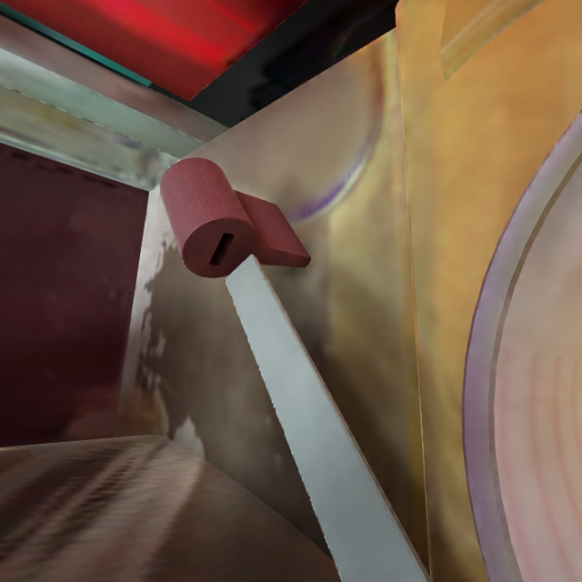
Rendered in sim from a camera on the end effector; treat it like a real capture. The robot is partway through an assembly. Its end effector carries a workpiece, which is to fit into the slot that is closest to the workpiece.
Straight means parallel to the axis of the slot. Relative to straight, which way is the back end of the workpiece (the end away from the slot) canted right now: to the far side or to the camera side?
Camera side
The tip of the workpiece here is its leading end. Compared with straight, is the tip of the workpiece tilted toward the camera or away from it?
The tip is tilted 11° away from the camera.
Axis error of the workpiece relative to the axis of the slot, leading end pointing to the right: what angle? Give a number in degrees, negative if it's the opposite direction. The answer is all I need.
0
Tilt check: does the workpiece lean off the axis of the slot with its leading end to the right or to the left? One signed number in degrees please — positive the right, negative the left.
0
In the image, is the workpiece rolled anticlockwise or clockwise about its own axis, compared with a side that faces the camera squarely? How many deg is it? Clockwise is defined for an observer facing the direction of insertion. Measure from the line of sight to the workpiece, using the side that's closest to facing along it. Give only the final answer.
Anticlockwise, 23°
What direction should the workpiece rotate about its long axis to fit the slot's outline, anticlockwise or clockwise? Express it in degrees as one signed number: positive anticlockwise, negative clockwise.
24
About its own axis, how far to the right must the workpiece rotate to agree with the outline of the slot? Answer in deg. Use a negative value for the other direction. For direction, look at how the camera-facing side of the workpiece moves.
-24
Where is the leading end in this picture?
(240, 268)
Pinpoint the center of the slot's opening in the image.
(221, 249)
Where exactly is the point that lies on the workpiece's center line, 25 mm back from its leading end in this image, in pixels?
(264, 321)
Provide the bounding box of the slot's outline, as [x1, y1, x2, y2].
[208, 232, 234, 265]
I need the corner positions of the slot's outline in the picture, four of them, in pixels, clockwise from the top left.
(223, 232), (234, 234), (219, 265), (208, 264)
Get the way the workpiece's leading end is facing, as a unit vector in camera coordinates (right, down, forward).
[-0.34, -0.57, 0.75]
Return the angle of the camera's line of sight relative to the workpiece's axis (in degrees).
36°
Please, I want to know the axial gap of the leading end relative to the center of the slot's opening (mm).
10.6 mm
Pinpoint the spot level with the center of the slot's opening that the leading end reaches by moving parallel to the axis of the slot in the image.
(229, 246)
